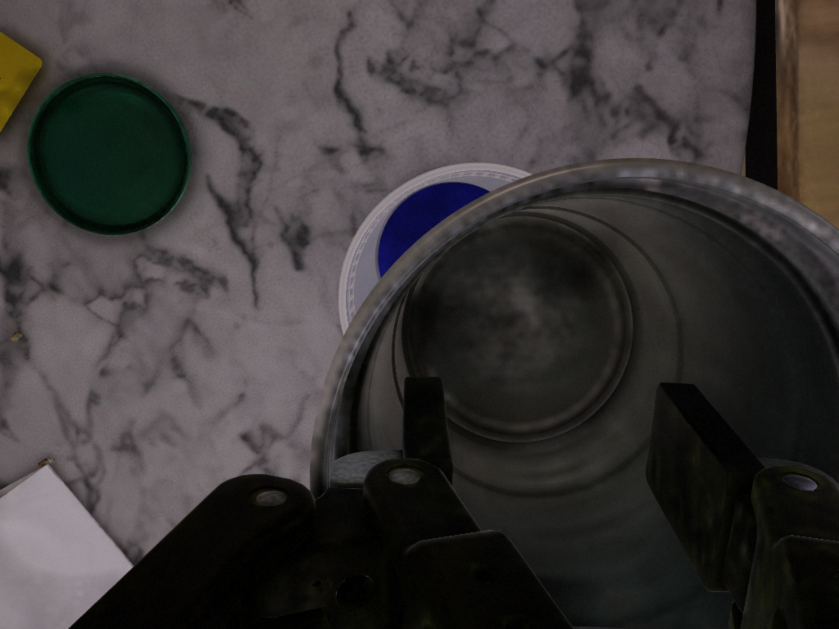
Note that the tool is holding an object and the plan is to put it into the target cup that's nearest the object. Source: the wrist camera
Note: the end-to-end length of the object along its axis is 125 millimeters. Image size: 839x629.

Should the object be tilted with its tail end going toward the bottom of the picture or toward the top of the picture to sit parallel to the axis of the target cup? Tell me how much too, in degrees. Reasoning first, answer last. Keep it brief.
Leading end at (519, 329)
50 mm back along its center line: (549, 372)
If it were straight, that would be at (552, 376)
The difference has a component of 4.8 px toward the top of the picture
At about 4.18 px/mm, that's 4.8 / 4.18 = 1.1 mm
Its tail end leans asin(1.1 / 50) = 1° that way, so its leading end points toward the bottom of the picture
Final answer: down, 1 deg
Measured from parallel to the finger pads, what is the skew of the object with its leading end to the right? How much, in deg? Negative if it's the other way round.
+1
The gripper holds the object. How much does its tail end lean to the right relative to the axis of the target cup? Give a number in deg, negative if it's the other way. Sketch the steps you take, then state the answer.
Leading end at (519, 329)
50 mm back along its center line: (549, 372)
If it were straight, that would be at (552, 376)
The difference has a component of 3.1 px to the left
At about 4.3 px/mm, that's 3.1 / 4.3 = 0.7 mm
Its tail end leans asin(0.7 / 50) = 1° that way, so its leading end points to the right
Final answer: -1
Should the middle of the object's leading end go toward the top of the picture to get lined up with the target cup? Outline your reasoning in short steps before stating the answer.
Leading end at (519, 329), target cup at (476, 302)
Gap along the axis ≈ 121.4 mm
Pushed straight in, it lands at (474, 265)
Its miss has a component of 37.3 px toward the top of the picture
Scale that way ≈ 2.34 px/mm
Offset = 37.3 / 2.34 = 15.9 mm
Final answer: no
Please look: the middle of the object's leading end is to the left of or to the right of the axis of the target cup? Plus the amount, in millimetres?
left, 0.7 mm
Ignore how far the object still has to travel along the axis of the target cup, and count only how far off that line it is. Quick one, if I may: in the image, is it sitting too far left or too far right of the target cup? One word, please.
left
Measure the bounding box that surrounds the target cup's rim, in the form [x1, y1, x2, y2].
[346, 171, 604, 426]
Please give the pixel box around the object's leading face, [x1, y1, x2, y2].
[406, 214, 630, 438]
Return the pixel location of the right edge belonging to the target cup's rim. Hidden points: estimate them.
(606, 301)
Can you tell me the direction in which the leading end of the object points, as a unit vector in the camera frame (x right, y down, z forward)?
[-0.03, -0.18, 0.98]
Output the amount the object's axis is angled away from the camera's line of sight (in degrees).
14 deg
